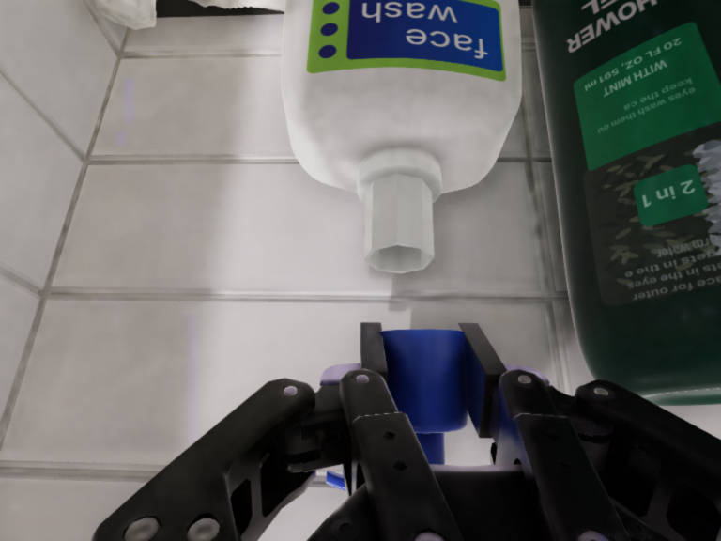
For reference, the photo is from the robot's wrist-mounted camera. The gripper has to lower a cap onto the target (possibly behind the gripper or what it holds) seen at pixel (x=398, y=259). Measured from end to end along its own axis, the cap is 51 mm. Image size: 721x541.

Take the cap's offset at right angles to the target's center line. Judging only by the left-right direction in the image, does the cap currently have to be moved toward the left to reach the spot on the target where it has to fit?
Yes
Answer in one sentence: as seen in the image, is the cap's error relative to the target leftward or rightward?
Its error is rightward.
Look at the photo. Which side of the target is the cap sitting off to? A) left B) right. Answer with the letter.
B
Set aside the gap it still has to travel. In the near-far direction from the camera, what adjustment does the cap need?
Move it nearer the camera.
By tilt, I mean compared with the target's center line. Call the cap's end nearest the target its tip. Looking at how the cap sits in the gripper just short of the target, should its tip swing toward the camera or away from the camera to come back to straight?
Its tip should swing 13.4° away from the camera.
